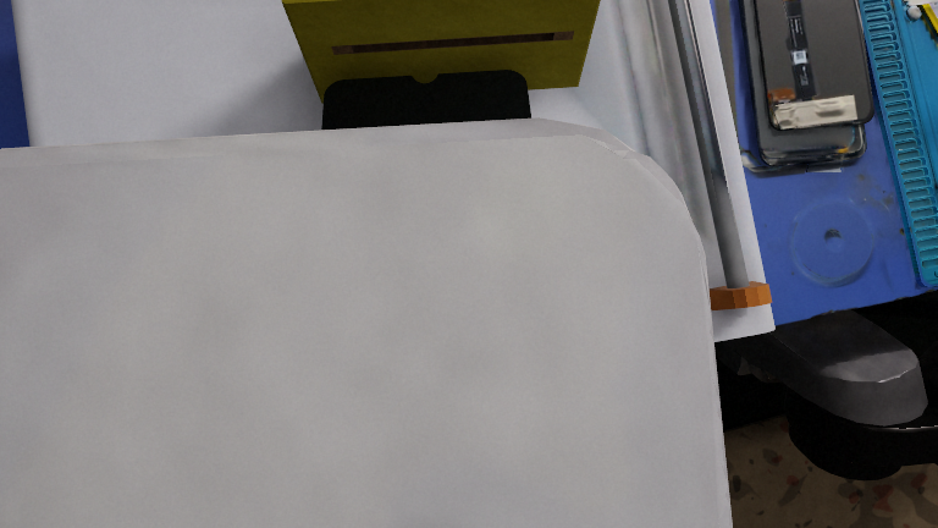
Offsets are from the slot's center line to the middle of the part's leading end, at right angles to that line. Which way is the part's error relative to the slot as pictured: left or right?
Left
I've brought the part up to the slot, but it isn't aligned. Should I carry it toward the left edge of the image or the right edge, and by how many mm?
The right edge, 11.2 mm
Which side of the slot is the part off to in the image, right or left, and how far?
Left, 11.2 mm
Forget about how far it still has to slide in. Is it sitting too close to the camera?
No
